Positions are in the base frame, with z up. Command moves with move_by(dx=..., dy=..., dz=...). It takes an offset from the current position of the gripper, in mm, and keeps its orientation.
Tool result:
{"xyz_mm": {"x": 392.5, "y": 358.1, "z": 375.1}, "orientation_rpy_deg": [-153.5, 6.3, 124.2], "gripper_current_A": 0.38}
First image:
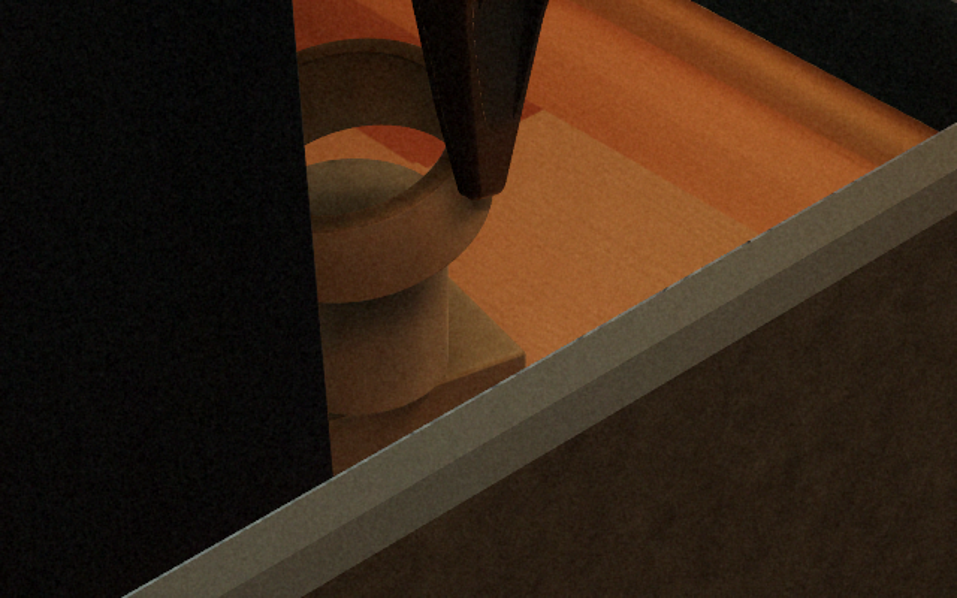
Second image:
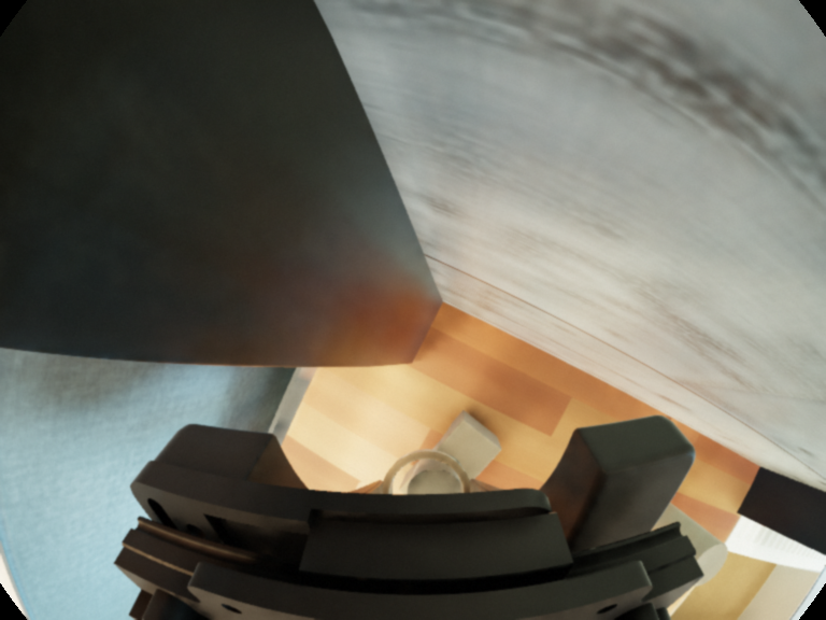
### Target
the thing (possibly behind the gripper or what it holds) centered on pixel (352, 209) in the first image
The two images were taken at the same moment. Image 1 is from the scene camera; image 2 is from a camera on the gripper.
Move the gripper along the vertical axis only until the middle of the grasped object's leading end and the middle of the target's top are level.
move_by(dx=0.0, dy=0.0, dz=-5.4)
